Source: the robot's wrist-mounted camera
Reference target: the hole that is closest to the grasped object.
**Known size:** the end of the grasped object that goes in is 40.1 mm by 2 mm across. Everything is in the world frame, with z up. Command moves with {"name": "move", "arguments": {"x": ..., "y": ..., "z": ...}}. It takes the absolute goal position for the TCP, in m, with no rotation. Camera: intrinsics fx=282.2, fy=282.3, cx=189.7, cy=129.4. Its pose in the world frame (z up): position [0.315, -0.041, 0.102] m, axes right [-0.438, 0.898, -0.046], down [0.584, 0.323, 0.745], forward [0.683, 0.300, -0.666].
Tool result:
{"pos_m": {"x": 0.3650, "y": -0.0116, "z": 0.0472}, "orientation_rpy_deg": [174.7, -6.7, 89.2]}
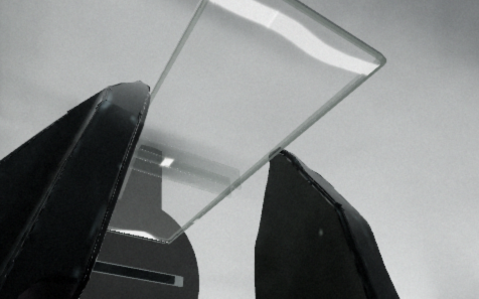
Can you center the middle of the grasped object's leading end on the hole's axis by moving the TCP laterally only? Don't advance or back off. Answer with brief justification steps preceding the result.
Now at {"x": 0.3650, "y": -0.0116, "z": 0.0472}
Move by {"x": 0.0000, "y": 0.0065, "z": 0.0129}
x: 0.3650 + 0.0000 = 0.3650
y: -0.0116 + 0.0065 = -0.0051
z: 0.0472 + 0.0129 = 0.0601
Answer: {"name": "move", "arguments": {"x": 0.3650, "y": -0.0051, "z": 0.0601}}

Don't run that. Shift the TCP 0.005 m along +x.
{"name": "move", "arguments": {"x": 0.3700, "y": -0.0116, "z": 0.0472}}
